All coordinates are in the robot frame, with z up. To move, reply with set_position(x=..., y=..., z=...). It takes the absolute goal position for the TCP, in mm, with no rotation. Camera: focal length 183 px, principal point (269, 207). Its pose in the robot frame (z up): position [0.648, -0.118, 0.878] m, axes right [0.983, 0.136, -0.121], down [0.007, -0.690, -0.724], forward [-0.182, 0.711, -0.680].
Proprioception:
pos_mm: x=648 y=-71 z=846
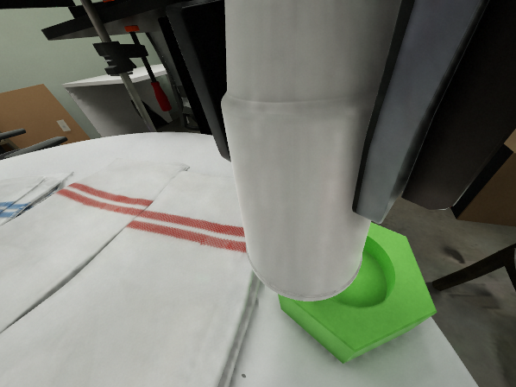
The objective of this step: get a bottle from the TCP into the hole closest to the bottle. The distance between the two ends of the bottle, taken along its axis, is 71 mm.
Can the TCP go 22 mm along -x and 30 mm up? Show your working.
Now at x=648 y=-71 z=846
Move by x=-22 y=0 z=30
x: 648 - 22 = 626
y: -71 + 0 = -71
z: 846 + 30 = 876
=> set_position(x=626, y=-71, z=876)

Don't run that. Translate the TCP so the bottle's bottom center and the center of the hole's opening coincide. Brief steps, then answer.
Now at x=648 y=-71 z=846
Move by x=24 y=12 z=-32
x: 648 + 24 = 672
y: -71 + 12 = -59
z: 846 - 32 = 814
=> set_position(x=672, y=-59, z=814)
